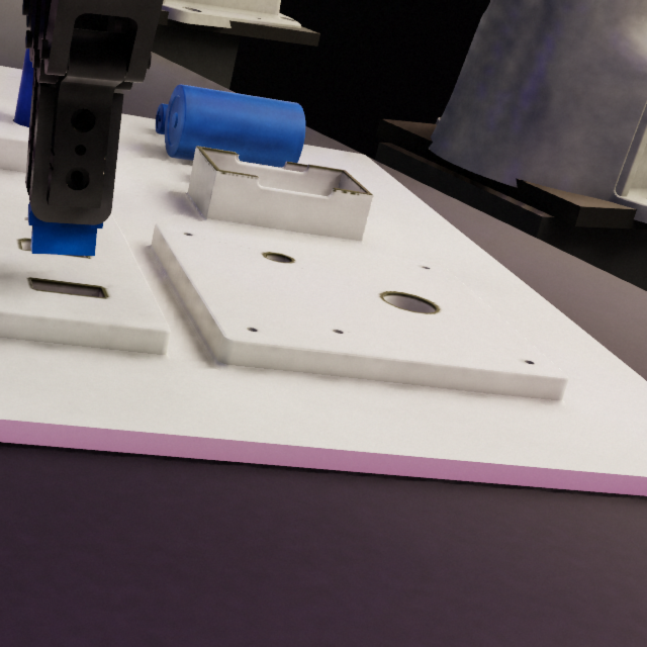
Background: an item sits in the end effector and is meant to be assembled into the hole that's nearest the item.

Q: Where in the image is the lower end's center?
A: (62, 251)
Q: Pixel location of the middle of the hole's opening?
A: (68, 288)
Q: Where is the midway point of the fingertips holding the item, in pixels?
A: (68, 184)
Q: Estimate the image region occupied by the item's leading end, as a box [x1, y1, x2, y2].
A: [29, 246, 95, 256]
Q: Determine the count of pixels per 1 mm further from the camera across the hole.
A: 1.1
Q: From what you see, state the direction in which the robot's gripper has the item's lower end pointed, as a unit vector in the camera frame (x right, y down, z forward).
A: [-0.14, 0.93, 0.34]
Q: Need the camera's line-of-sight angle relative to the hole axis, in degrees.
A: 72°
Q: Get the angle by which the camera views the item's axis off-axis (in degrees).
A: 72°
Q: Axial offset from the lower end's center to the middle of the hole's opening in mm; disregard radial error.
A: 10 mm
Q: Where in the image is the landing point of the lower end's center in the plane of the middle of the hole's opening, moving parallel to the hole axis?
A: (57, 283)
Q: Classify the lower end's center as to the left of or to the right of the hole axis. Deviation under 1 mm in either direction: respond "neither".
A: left
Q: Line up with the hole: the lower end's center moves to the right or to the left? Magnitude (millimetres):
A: right, 3 mm
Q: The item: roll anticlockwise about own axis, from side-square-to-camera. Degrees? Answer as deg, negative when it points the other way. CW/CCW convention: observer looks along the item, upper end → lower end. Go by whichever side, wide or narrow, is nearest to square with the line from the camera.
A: 8
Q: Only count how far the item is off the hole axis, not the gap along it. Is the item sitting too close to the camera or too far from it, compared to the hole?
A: Too far
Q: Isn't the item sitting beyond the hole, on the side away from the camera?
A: Yes
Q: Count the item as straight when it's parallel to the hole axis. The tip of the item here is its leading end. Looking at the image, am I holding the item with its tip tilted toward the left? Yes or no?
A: No
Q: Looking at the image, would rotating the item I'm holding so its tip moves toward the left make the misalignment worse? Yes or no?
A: No
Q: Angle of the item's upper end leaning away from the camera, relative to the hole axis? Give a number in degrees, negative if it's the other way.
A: -1
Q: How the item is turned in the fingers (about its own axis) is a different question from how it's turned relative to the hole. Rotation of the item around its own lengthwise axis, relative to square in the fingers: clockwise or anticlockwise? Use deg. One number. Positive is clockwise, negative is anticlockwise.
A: -1
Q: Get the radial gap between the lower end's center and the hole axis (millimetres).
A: 4 mm
